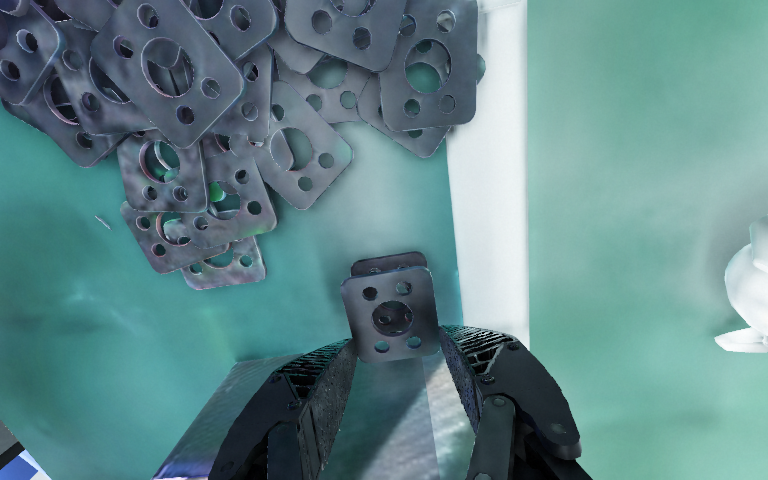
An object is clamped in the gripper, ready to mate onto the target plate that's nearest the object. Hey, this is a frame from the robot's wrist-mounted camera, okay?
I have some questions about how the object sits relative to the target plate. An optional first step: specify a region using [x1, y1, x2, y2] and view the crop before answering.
[270, 170, 490, 390]
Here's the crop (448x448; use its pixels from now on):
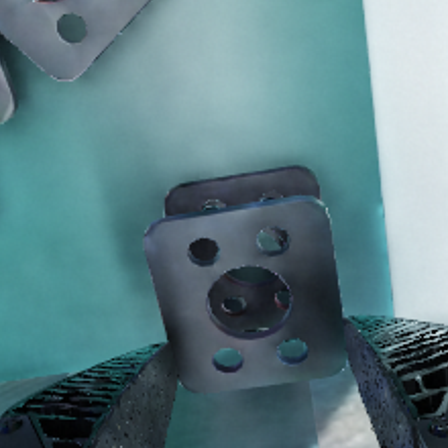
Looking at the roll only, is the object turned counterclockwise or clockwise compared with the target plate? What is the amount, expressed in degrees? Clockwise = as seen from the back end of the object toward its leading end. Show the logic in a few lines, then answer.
Across its leading end, its midline runs from (162, 310) to (338, 284)
Matched to the target plate, that would run from (162, 310) to (338, 285)
So it's rolled about 0°
Answer: 0°
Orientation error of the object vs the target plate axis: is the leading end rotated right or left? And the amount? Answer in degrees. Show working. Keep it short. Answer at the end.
Leading end at (249, 297)
10 mm back along its center line: (249, 319)
If it were straight, that would be at (249, 319)
The difference has a component of 0.3 px right
At about 3.69 px/mm, that's 0.3 / 3.69 = 0.1 mm
Its back end leans asin(0.1 / 10) = 1° that way, so its leading end points left
Answer: 1° left
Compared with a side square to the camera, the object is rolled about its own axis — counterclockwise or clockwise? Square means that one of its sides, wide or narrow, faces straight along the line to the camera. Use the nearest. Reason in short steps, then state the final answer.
Across its leading end, its midline runs from (162, 310) to (338, 284)
Square to the camera, that would run from (160, 299) to (339, 296)
So it's rolled about 9° counterclockwise
Answer: counterclockwise
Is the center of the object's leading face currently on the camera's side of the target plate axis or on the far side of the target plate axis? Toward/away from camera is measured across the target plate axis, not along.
camera's side
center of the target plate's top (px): (252, 257)
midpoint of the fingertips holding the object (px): (258, 340)
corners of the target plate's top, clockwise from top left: (158, 189), (317, 164), (339, 319), (194, 339)
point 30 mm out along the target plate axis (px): (253, 311)
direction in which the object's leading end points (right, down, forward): [0.02, -0.31, 0.95]
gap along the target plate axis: 27.9 mm
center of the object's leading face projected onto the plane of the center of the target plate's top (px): (248, 249)
